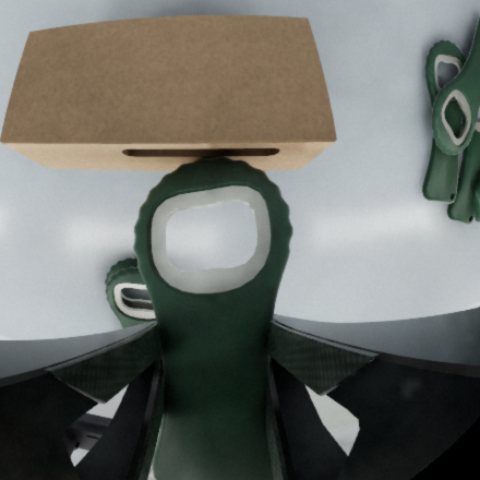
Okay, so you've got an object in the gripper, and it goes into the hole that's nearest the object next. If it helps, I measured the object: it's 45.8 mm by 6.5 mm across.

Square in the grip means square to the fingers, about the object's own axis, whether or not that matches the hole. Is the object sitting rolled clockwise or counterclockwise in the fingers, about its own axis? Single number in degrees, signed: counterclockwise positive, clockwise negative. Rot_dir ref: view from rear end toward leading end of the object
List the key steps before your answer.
Across its leading end, its midline runs from x=179, y=164 to x=225, y=153
Square in the fingers, that would run from x=178, y=161 to x=226, y=156
So it's rolled about 14° counterclockwise
=> 14
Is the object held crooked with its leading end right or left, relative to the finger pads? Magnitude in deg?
2 degrees left
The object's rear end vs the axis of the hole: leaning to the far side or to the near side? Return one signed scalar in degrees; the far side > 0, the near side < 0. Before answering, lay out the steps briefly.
If it were straight, the object would be seen about 74° from end-on
It's seen about 63° from end-on
Its rear end leans 74 - 63 = 11° to the near side, so its leading end points to the far side
=> -11
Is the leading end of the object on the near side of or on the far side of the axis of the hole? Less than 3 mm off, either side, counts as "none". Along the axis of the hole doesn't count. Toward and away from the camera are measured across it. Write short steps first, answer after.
Leading end at x=202, y=159, hole at x=201, y=152
Gap along the axis ≈ 0.6 mm
Pushed straight in, it lands at x=202, y=157
Its miss has a component of 4.3 px to the far side
Scale that way ≈ 0.93 px/mm
Offset = 4.3 / 0.93 = 4.6 mm
=> far side
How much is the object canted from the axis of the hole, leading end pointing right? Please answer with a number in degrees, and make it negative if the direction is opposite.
-6
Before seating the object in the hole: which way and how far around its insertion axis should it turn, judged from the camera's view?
clockwise 16°
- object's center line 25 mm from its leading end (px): x=210, y=239
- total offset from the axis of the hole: 4.6 mm
